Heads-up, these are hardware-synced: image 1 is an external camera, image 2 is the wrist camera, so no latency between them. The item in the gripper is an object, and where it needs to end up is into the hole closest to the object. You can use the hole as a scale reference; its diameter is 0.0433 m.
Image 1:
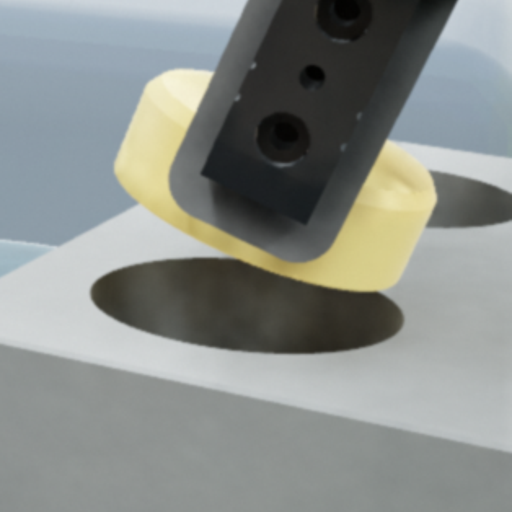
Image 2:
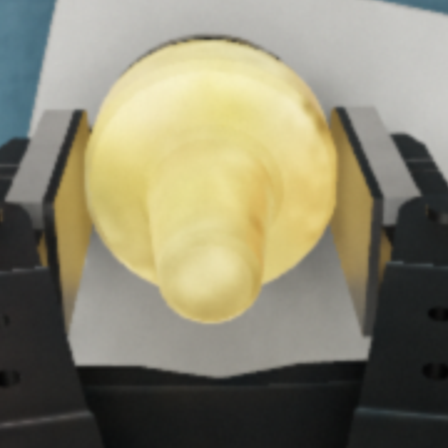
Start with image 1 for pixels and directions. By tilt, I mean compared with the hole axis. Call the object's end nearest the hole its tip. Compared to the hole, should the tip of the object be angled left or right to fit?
Right.
